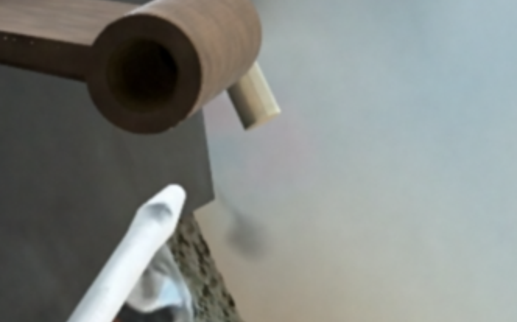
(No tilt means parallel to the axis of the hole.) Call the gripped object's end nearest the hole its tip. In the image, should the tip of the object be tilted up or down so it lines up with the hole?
down

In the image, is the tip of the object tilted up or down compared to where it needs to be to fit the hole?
up

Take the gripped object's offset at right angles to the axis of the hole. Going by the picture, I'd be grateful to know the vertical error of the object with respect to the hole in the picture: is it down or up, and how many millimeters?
Down, 12.2 mm

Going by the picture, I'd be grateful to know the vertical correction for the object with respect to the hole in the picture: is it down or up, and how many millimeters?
Up, 12.2 mm

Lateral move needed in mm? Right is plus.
-11.5 mm

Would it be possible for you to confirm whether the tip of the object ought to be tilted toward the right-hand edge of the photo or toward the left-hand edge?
It ought to be tilted toward the right-hand edge.
